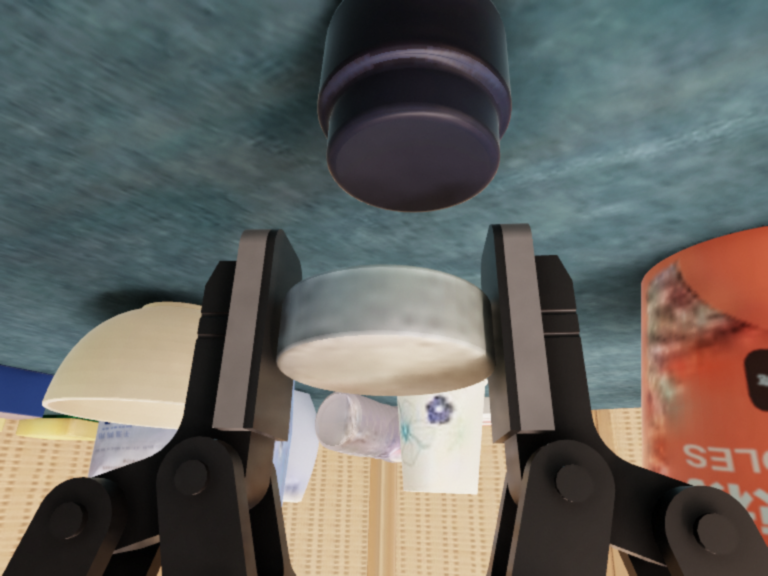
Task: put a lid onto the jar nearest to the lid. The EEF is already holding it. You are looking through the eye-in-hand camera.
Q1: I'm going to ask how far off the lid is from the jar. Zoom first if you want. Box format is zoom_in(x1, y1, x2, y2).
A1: zoom_in(150, 10, 570, 430)
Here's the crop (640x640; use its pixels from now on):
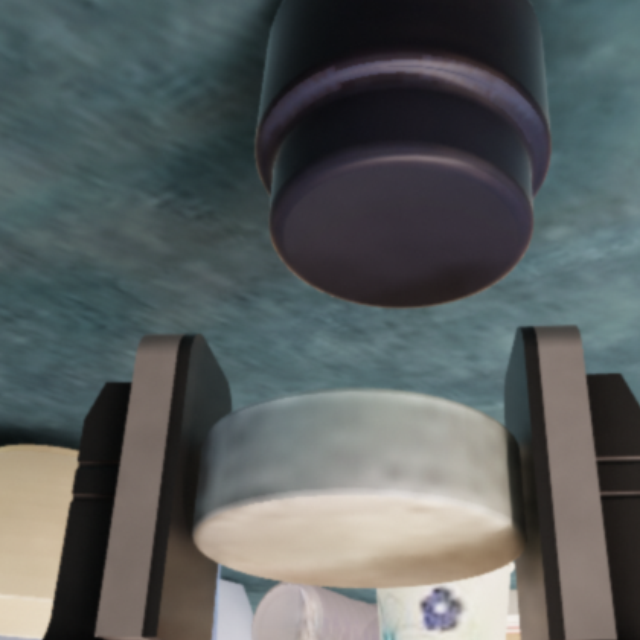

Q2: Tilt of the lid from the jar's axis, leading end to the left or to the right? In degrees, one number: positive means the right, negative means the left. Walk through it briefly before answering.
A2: Leading end at [360, 457]
10 mm back along its center line: [359, 532]
If it were straight, that would be at [357, 533]
The difference has a component of 1.8 px to the right
At about 8.12 px/mm, that's 1.8 / 8.12 = 0.2 mm
Its tail end leans asin(0.2 / 10) = 1° that way, so its leading end points to the left
Final answer: -1

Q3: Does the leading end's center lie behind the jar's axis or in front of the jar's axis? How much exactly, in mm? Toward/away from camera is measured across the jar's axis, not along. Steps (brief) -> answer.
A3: Leading end at [360, 457], jar at [399, 246]
Gap along the axis ≈ 26.4 mm
Pushed straight on, it lands at [368, 281]
Its miss has a component of 35.4 px away from the viewer
Scale that way ≈ 4.18 px/mm
Offset = 35.4 / 4.18 = 8.5 mm
Final answer: 8.5 mm behind

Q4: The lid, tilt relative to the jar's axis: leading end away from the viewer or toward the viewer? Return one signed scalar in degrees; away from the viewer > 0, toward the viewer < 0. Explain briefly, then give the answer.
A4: Leading end at [360, 457]
10 mm back along its center line: [359, 532]
If it were straight, that would be at [357, 533]
The difference has a component of 1.0 px toward the viewer
At about 2.0 px/mm, that's 1.0 / 2.0 = 0.5 mm
Its tail end leans asin(0.5 / 10) = 3° that way, so its leading end points away from the viewer
Final answer: 3
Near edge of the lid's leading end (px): [359, 384]
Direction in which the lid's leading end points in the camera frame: [0.02, -0.91, 0.42]
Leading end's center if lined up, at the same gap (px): [394, 434]
